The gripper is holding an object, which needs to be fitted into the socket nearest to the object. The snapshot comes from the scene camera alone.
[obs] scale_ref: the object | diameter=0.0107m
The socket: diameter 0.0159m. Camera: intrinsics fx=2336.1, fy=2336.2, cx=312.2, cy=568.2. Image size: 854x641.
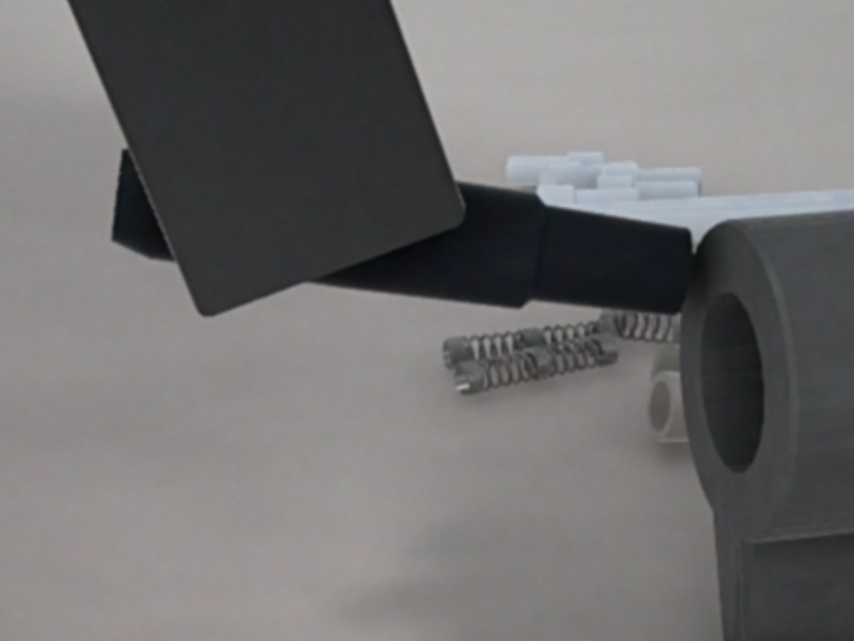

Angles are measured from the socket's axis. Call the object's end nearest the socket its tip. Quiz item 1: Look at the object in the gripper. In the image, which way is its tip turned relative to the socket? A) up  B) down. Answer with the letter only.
B
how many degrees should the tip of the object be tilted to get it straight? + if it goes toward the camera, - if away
-3°
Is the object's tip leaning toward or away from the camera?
It's leaning toward the camera.
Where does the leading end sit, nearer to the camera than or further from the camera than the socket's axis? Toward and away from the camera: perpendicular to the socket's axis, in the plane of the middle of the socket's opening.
Further
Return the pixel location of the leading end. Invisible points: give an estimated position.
(680, 272)
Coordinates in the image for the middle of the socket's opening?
(731, 382)
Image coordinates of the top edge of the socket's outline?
(724, 290)
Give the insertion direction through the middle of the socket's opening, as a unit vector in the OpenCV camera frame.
[0.98, -0.10, 0.16]
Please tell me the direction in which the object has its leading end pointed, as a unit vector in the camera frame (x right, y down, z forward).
[0.99, 0.12, 0.11]
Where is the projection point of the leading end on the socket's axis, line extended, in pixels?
(707, 384)
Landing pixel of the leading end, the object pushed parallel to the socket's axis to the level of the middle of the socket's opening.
(703, 270)
